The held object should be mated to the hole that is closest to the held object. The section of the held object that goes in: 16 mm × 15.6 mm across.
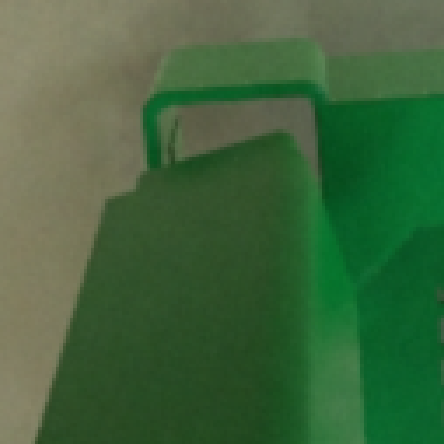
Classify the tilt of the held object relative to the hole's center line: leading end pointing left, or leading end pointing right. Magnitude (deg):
0°
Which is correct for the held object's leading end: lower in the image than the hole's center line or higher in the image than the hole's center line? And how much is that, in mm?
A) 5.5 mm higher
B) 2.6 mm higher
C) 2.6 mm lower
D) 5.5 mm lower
C
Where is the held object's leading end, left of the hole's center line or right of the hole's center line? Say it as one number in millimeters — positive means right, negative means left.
0.0
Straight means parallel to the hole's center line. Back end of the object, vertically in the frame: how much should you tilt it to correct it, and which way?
4°, up
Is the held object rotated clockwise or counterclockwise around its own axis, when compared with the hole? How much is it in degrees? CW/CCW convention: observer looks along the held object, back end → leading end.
counterclockwise, 14°
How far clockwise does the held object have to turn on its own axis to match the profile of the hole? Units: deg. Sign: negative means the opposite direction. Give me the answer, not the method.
14
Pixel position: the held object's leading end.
(240, 220)
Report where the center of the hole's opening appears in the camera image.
(241, 177)
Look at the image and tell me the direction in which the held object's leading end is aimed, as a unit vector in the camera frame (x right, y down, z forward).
[-0.01, -0.33, 0.95]
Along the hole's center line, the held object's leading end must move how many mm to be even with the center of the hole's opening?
Can't tell exactly when looking along the axis: probably 0 to 14 mm. A look from the side would settle it.
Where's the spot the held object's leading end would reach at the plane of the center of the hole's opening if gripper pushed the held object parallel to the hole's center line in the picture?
(242, 202)
